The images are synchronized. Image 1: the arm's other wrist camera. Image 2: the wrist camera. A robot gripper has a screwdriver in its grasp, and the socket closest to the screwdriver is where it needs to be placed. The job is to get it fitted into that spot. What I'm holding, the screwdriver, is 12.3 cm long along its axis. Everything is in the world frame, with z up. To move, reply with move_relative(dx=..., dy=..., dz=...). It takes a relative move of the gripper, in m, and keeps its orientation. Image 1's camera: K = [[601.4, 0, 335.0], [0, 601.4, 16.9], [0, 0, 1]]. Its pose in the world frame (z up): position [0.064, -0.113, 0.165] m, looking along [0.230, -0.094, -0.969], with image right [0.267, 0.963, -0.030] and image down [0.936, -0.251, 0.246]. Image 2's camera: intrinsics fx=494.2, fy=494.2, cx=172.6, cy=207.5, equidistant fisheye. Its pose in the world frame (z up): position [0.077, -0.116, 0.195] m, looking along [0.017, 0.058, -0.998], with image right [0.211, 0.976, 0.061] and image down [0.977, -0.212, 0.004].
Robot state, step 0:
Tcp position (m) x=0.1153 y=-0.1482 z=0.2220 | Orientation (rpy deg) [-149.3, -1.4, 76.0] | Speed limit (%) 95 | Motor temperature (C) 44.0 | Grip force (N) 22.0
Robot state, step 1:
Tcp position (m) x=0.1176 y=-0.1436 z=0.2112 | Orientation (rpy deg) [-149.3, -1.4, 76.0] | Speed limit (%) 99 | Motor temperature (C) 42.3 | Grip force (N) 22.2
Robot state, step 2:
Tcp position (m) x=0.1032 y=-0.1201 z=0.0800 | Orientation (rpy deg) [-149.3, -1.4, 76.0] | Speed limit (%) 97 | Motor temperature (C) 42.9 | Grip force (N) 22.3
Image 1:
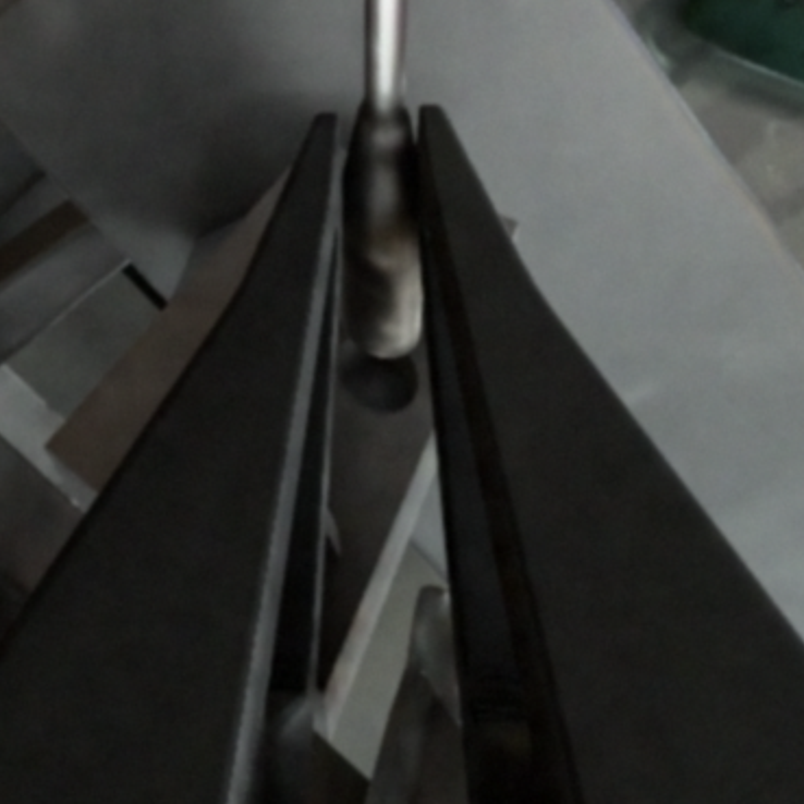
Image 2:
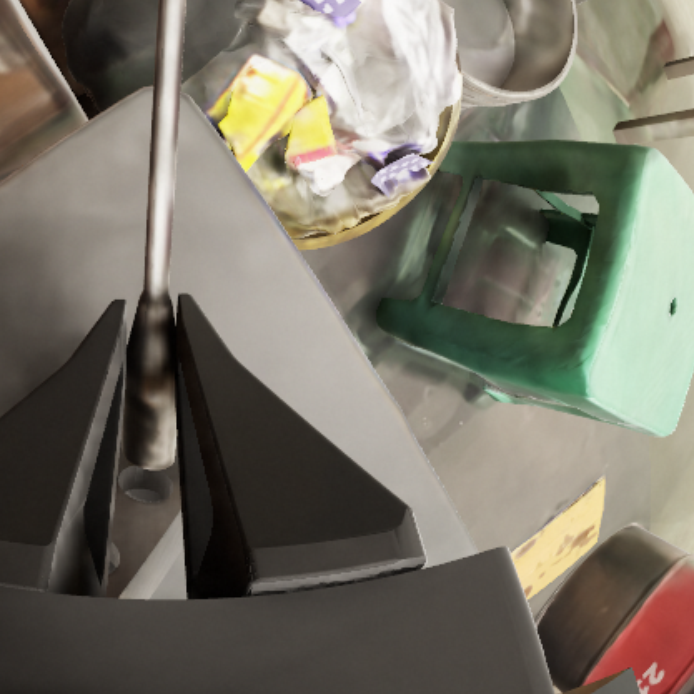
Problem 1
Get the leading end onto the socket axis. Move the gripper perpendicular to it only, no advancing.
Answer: move_relative(dx=0.0013, dy=-0.0009, dz=0.0046)

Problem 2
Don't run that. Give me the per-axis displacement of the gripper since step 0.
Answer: x=-0.0121 y=0.0281 z=-0.1420
